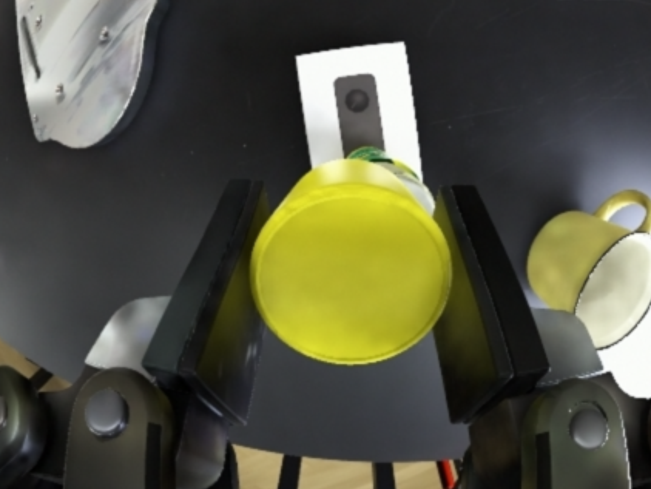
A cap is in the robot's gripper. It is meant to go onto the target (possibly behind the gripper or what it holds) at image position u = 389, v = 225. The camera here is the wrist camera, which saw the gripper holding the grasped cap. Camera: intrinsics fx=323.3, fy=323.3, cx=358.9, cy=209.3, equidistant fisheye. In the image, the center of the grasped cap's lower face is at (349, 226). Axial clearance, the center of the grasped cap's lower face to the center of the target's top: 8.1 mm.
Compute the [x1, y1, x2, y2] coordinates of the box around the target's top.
[340, 175, 437, 270]
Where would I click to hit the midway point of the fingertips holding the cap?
(351, 220)
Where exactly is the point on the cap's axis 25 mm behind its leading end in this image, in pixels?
(350, 276)
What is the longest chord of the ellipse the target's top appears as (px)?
98 px
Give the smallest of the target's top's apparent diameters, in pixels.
92 px
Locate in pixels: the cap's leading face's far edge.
(363, 284)
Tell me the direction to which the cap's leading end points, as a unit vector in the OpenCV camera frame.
[-0.04, -0.26, 0.97]
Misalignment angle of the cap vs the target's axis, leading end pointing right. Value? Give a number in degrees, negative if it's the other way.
0
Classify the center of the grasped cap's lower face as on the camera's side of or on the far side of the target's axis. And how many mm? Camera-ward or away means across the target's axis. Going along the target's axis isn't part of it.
camera's side, 4.1 mm
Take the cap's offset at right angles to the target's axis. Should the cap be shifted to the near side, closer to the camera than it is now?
No
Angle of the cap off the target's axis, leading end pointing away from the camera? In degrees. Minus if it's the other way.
-2
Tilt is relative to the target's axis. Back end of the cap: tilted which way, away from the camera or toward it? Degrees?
Away from the camera, 2°
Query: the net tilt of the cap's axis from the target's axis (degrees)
2 degrees
